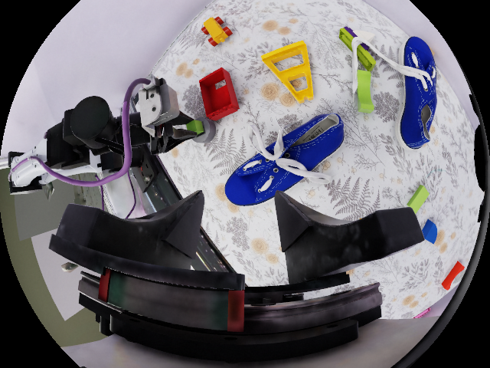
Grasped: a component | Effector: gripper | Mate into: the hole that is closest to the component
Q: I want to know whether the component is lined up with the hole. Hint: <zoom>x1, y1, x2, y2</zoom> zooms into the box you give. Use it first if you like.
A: <zoom>140, 80, 240, 180</zoom>
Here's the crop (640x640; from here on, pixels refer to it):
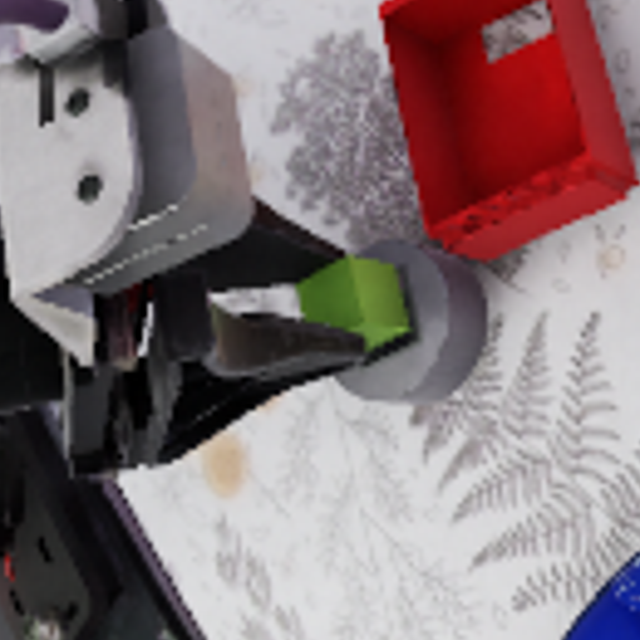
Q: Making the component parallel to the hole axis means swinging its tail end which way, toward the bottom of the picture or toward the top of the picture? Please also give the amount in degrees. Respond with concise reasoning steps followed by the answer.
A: Leading end at (375,310)
20 mm back along its center line: (338,304)
If it were straight, that would be at (337,303)
The difference has a component of 1.0 px toward the bottom of the picture
At about 2.99 px/mm, that's 1.0 / 2.99 = 0.3 mm
Its tail end leans asin(0.3 / 20) = 1° that way, so its leading end points toward the top of the picture
Answer: up, 1°
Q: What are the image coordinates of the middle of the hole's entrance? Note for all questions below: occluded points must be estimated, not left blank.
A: (381,320)
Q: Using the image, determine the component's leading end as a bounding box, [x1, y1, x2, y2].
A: [341, 263, 411, 356]
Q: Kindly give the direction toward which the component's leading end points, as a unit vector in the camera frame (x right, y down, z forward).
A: [0.40, -0.17, 0.90]
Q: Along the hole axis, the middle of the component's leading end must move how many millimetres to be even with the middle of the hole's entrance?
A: Can't tell exactly from this far: probably 0 to 17 mm. A closer look would settle it.
